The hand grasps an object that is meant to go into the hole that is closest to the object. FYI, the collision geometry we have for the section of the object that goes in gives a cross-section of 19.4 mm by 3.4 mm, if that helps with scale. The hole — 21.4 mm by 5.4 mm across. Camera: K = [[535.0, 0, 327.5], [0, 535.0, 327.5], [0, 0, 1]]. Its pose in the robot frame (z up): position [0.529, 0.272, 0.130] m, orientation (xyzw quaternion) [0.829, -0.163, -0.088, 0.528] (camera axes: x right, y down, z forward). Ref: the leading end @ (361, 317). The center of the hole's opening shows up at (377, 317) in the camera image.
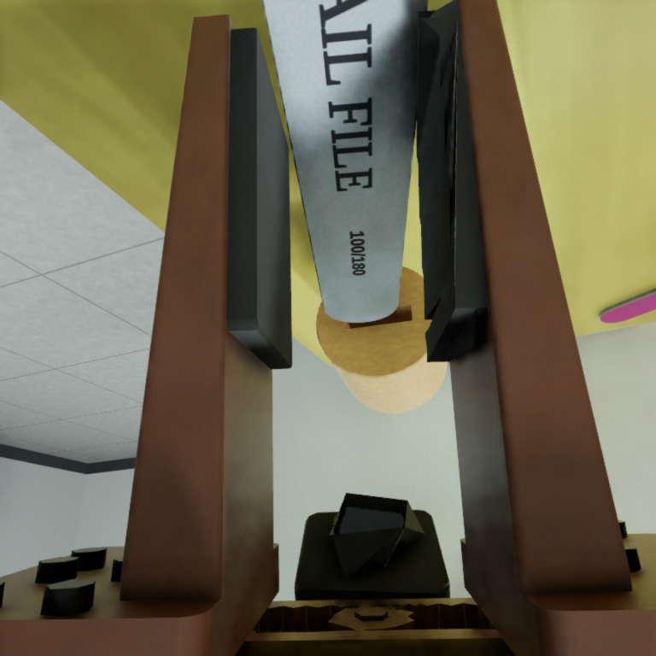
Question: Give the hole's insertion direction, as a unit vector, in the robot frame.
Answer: [-0.13, -0.99, 0.00]
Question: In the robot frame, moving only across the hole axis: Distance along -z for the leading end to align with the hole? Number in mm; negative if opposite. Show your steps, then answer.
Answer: Move right ≈ 4.3 mm, along [0.95, -0.13, -0.27]
Move to the far side ≈ 6.8 mm, along [-0.27, 0.04, -0.96]
z: 4.3 × -0.27 + 6.8 × -0.96 = -7.7 mm
So: 7.7
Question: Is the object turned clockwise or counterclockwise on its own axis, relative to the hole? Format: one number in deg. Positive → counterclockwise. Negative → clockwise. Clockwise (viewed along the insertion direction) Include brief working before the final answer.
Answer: Across its leading end, its midline runs from (342, 318) to (379, 316)
Matched to the hole, that would run from (342, 318) to (379, 316)
So it's rolled about 0°
So: 0
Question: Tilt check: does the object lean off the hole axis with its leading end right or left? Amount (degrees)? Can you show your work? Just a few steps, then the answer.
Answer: Leading end at (361, 317)
50 mm back along its center line: (355, 210)
If it were straight, that would be at (314, 208)
The difference has a component of 37.2 px right
At about 5.19 px/mm, that's 37.2 / 5.19 = 7.2 mm
Its tail end leans asin(7.2 / 50) = 8° that way, so its leading end points left
So: Left, 8°
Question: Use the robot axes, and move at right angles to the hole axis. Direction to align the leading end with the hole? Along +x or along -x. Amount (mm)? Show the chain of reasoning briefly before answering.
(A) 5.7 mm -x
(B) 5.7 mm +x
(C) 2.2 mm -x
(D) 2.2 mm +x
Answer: Move right ≈ 4.3 mm, along [0.95, -0.13, -0.27]
Move to the far side ≈ 6.8 mm, along [-0.27, 0.04, -0.96]
x: 4.3 × 0.95 + 6.8 × -0.27 = 2.2 mm
So: D
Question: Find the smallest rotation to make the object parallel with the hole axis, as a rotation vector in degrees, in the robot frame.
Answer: [-2, 0, 9]
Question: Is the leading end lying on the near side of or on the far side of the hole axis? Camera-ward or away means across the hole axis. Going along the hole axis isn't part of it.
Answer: Near side
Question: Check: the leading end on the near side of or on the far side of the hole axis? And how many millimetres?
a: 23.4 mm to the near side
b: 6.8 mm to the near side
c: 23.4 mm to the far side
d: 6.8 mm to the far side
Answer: b
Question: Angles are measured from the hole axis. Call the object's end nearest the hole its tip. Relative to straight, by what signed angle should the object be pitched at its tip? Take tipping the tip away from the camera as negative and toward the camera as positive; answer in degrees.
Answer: +4°
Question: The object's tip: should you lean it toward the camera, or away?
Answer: toward
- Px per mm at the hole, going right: 3.2
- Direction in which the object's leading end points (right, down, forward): [0.08, 0.39, 0.92]
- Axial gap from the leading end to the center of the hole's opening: 16.8 mm
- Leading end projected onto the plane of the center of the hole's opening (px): (371, 340)
